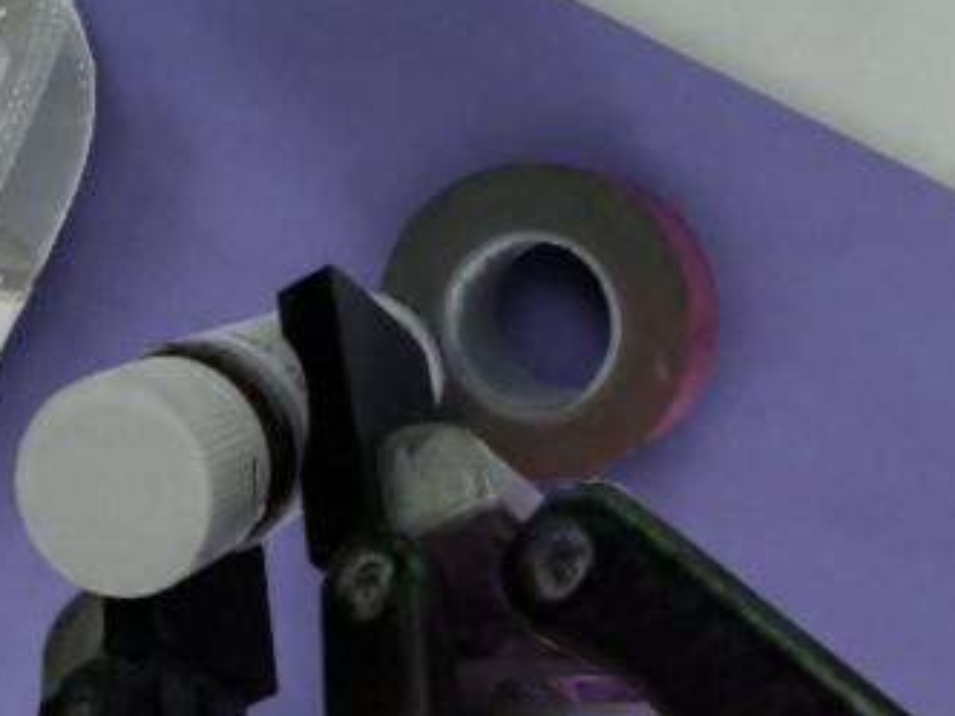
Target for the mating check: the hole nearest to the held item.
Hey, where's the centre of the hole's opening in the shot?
(529, 324)
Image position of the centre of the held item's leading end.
(372, 368)
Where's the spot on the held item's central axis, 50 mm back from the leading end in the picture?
(228, 434)
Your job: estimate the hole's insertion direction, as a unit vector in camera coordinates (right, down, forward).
[0.44, -0.07, 0.89]
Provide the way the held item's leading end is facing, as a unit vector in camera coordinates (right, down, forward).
[0.37, -0.11, 0.92]
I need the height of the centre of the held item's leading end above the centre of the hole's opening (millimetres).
27.2 mm
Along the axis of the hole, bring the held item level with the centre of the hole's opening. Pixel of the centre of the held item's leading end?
(438, 350)
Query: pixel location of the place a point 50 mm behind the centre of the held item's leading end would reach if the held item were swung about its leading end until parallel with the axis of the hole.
(195, 416)
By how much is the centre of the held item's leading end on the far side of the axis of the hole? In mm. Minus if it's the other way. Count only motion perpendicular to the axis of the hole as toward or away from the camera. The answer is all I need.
+16.1
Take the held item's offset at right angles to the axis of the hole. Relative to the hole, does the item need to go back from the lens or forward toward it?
Forward toward the lens, 16.1 mm.
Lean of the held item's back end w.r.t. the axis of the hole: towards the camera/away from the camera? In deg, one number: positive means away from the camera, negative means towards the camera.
-4
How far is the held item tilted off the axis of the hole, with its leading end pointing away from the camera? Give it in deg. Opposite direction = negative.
+4
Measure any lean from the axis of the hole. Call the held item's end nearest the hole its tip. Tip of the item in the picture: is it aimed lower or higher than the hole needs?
higher
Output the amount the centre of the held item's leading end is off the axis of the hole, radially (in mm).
16.1 mm
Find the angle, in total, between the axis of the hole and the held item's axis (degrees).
5°
